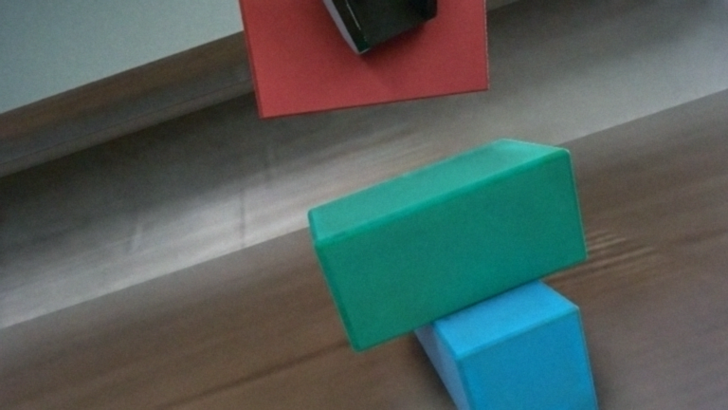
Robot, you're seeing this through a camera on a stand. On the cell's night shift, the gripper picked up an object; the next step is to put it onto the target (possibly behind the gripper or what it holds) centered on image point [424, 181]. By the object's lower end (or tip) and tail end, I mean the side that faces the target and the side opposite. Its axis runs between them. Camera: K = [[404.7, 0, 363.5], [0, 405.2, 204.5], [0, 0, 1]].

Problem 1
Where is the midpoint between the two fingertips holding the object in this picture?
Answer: (381, 52)
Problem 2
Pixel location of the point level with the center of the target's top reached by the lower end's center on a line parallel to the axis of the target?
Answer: (390, 168)
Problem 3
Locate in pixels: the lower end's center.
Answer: (370, 104)
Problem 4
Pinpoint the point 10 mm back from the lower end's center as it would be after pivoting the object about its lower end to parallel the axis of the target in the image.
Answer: (359, 70)
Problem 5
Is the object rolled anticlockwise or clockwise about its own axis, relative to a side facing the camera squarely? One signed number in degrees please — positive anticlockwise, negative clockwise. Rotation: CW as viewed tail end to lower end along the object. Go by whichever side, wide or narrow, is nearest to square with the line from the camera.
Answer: +8
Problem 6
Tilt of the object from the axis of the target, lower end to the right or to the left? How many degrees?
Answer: left, 11°
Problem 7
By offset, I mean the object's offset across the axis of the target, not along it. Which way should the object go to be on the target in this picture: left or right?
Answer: right
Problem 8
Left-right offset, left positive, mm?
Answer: 7.9 mm
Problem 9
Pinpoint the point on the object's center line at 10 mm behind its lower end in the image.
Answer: (366, 69)
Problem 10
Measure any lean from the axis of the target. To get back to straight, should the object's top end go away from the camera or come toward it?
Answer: Toward
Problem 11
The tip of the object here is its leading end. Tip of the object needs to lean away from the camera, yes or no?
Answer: Yes
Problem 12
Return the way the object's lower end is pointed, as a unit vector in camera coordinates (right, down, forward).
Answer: [0.12, 0.96, 0.25]
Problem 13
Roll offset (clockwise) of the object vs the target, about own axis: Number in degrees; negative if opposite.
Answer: +3
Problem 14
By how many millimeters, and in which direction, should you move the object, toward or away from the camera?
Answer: 24.8 mm toward the camera
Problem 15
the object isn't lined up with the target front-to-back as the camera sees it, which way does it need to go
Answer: forward, toward the camera
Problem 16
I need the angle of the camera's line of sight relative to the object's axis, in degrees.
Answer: 89°
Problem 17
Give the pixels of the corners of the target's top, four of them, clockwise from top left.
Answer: (304, 209), (504, 136), (573, 146), (311, 245)
